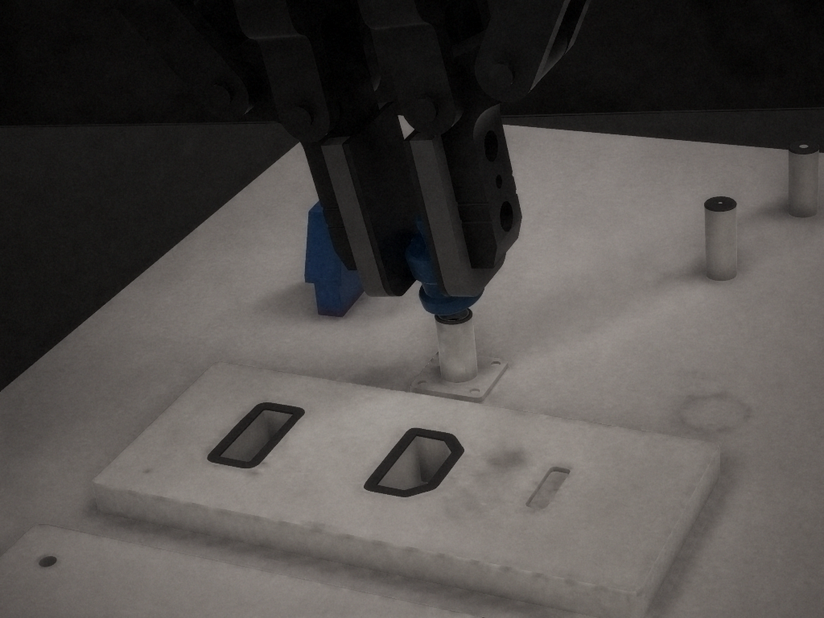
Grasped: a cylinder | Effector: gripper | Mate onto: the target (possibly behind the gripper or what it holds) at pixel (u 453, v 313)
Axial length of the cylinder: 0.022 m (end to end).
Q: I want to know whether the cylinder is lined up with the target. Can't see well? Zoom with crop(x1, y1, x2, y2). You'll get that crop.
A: crop(410, 240, 510, 340)
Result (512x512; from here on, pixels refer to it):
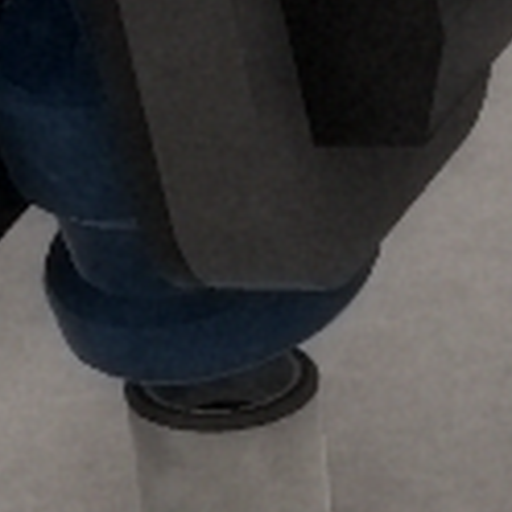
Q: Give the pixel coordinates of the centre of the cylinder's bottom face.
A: (224, 284)
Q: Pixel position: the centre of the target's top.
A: (219, 374)
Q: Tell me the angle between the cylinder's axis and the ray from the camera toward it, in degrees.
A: 54
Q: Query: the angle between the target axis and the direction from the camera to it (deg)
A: 62
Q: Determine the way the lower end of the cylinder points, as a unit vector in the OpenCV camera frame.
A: [0.32, 0.75, 0.58]
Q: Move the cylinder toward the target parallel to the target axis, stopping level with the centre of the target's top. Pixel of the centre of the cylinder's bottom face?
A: (230, 347)
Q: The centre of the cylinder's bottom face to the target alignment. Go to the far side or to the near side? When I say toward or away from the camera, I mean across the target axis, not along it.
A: Near side
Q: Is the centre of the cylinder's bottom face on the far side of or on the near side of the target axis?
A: Far side
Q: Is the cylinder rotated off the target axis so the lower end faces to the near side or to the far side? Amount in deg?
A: 9° to the far side
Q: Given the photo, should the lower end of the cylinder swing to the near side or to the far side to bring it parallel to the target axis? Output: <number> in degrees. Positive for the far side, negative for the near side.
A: -9
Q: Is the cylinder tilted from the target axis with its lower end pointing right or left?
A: Right
